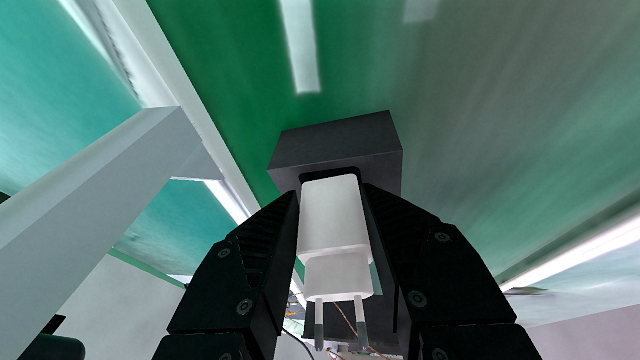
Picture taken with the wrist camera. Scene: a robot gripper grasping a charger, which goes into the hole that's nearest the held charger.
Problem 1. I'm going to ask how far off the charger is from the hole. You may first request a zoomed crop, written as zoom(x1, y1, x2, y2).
zoom(210, 60, 510, 360)
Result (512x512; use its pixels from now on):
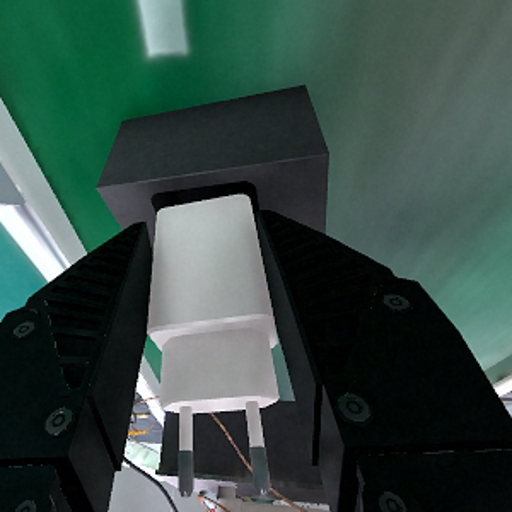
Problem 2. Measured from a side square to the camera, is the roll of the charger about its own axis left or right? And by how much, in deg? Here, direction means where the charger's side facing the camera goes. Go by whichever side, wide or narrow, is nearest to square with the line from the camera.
Left, 10°
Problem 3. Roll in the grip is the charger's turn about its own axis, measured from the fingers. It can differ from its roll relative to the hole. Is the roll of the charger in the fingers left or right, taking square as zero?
Left
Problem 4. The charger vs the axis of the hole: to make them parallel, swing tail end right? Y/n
No
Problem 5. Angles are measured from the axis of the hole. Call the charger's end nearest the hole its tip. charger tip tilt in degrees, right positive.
-5
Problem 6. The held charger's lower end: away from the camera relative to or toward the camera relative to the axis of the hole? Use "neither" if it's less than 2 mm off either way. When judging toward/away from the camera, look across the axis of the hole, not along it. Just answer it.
neither
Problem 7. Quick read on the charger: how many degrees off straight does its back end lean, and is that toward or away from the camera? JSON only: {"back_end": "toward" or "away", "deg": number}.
{"back_end": "toward", "deg": 2}
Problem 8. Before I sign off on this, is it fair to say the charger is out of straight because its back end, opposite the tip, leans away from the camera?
No
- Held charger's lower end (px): (206, 219)
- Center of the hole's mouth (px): (206, 212)
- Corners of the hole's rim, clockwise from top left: (146, 194), (254, 179), (262, 229), (168, 238)
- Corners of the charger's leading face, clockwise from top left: (154, 207), (248, 190), (255, 230), (171, 244)
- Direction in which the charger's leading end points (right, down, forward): [-0.01, -0.71, 0.71]
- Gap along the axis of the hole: 4.1 mm
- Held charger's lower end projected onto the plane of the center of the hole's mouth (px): (207, 212)
